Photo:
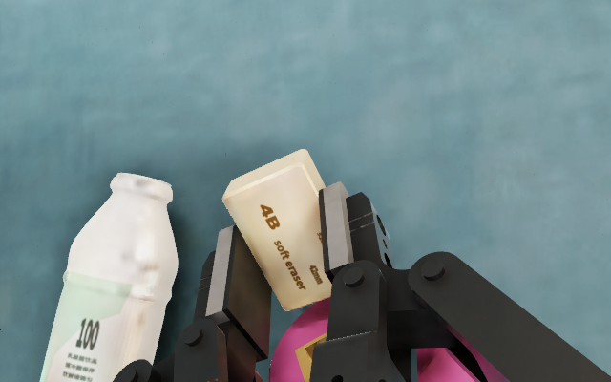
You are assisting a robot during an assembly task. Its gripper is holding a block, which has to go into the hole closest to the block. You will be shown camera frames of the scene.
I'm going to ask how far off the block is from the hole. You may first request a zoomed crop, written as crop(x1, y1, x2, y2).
crop(180, 82, 480, 382)
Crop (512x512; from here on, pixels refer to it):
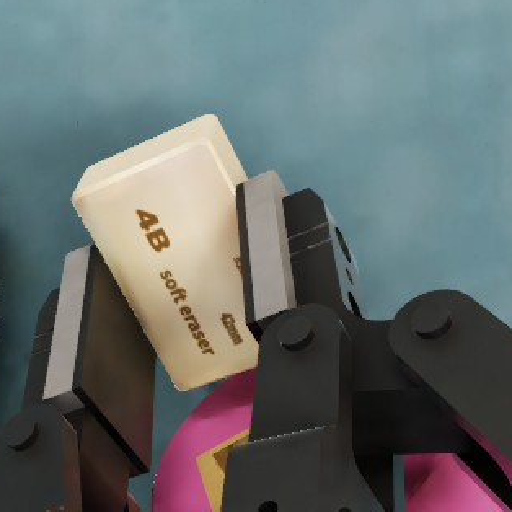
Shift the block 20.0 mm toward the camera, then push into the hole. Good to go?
Not yet. Tilt the block's back end 5° toward the camera, pivoting on its leading end. Roll it 16° counterclockwise, as seen from its back end. Then make that move, and guide it straight in.
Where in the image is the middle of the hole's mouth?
[295, 437]
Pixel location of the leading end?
[248, 355]
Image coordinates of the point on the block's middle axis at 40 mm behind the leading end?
[148, 172]
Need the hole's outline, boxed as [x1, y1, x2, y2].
[212, 373, 385, 506]
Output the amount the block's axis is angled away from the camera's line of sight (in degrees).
63°
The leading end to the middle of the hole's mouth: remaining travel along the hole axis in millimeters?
6.2 mm
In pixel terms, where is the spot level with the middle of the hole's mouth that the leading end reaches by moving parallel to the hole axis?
[263, 380]
